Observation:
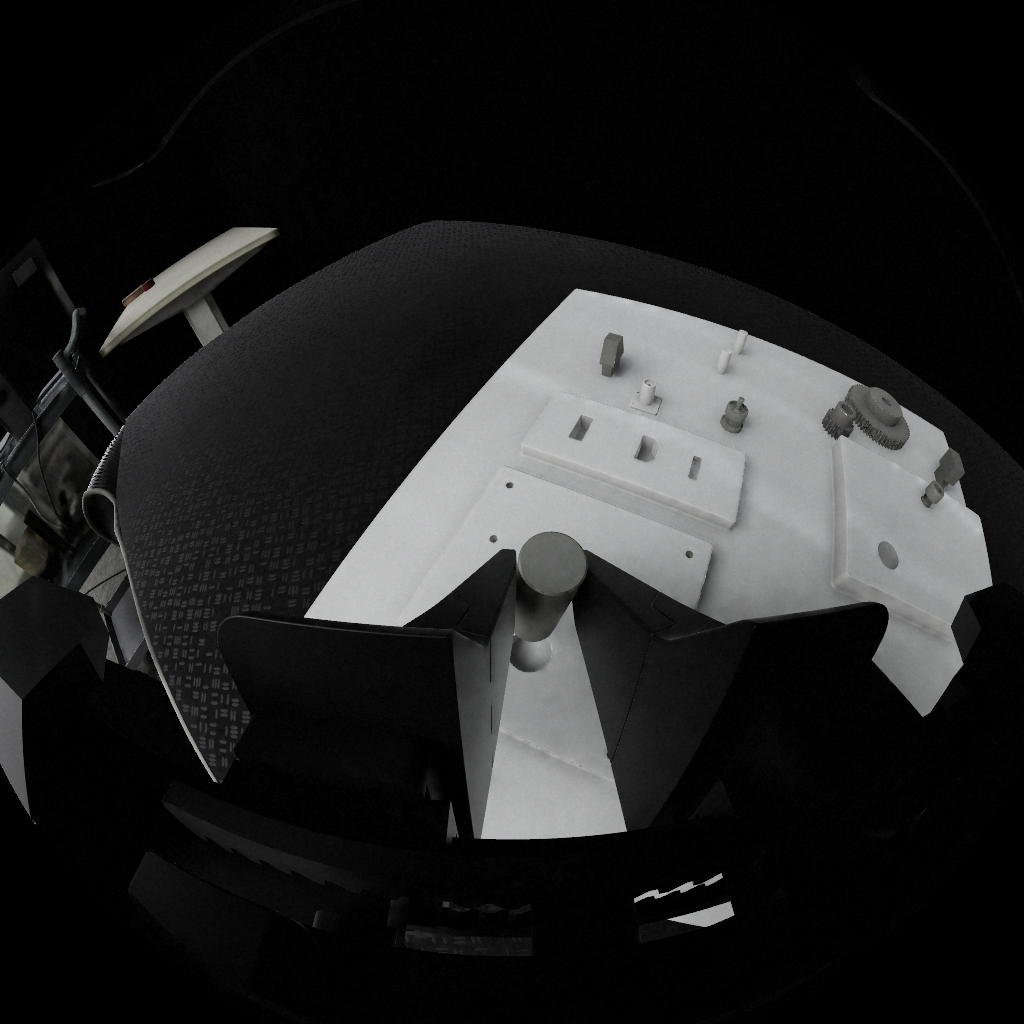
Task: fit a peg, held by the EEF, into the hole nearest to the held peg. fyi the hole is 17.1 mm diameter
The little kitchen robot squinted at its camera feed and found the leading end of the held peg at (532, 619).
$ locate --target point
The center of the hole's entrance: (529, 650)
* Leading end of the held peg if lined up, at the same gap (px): (526, 636)
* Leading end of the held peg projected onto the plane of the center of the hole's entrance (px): (534, 635)
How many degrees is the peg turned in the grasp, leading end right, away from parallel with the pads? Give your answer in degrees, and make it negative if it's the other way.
-1.5
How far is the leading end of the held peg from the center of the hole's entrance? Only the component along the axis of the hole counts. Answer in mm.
Unclear from nearly end-on: about 7 to 24 mm. A look from the side would help.
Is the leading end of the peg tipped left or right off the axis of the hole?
Left
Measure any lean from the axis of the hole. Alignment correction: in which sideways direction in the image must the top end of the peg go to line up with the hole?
Left
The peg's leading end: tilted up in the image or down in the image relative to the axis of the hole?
Up
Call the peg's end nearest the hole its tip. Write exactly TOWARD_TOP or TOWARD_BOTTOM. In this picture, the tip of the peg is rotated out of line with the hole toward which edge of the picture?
TOWARD_TOP
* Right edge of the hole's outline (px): (552, 649)
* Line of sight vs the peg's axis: 16.3 degrees
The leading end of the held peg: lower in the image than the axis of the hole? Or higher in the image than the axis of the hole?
Higher
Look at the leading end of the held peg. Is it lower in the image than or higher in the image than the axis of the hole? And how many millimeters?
Higher, 6.0 mm
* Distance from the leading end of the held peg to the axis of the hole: 6.3 mm
